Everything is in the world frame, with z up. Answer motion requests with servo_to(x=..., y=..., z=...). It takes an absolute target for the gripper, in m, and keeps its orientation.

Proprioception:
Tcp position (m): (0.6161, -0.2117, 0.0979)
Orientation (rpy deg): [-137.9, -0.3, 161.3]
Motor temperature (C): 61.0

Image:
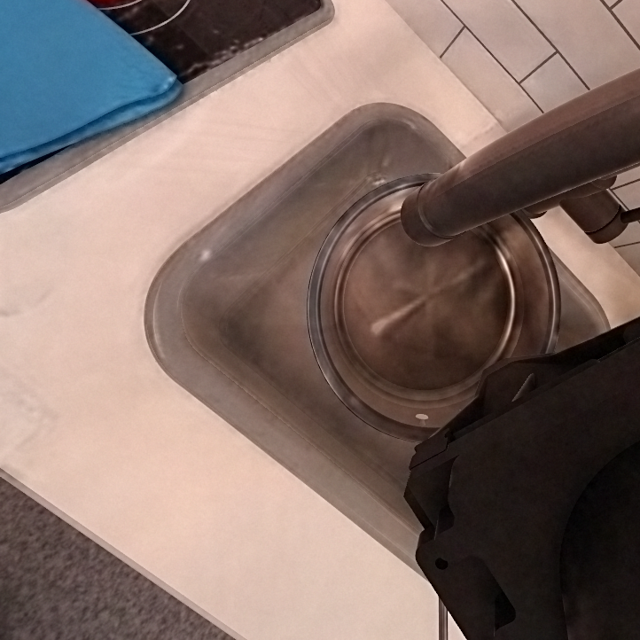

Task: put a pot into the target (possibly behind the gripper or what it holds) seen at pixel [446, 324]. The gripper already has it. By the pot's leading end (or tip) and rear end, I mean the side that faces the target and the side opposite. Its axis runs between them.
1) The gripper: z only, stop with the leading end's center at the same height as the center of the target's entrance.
servo_to(x=0.6161, y=-0.2117, z=0.0605)

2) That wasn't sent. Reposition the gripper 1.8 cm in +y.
servo_to(x=0.6161, y=-0.1937, z=0.0979)
